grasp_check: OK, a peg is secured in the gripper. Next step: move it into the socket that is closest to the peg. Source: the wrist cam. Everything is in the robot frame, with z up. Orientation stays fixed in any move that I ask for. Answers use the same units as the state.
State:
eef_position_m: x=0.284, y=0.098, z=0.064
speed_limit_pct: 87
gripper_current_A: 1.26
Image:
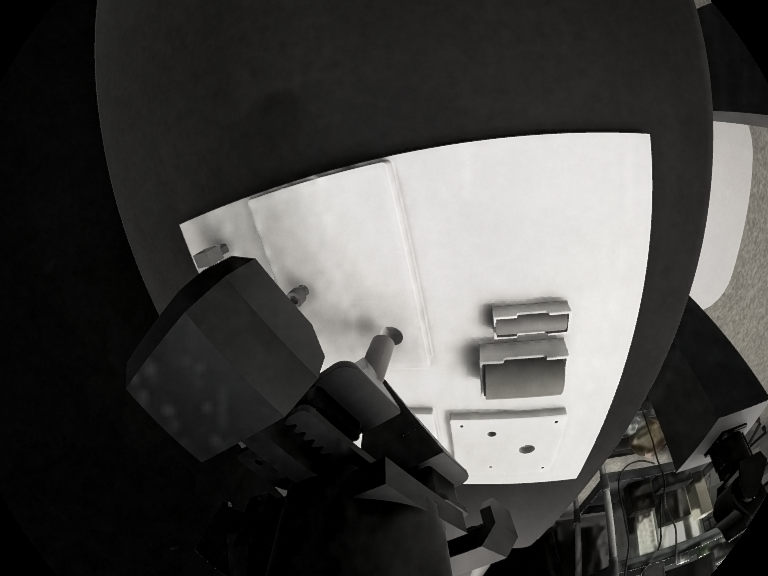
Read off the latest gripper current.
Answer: 1.26 A

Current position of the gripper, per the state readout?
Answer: x=0.284, y=0.098, z=0.064

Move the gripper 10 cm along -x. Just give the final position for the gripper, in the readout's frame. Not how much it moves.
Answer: x=0.184, y=0.098, z=0.064

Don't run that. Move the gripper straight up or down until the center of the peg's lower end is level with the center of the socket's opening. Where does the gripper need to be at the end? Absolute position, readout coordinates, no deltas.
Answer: x=0.284, y=0.098, z=0.048
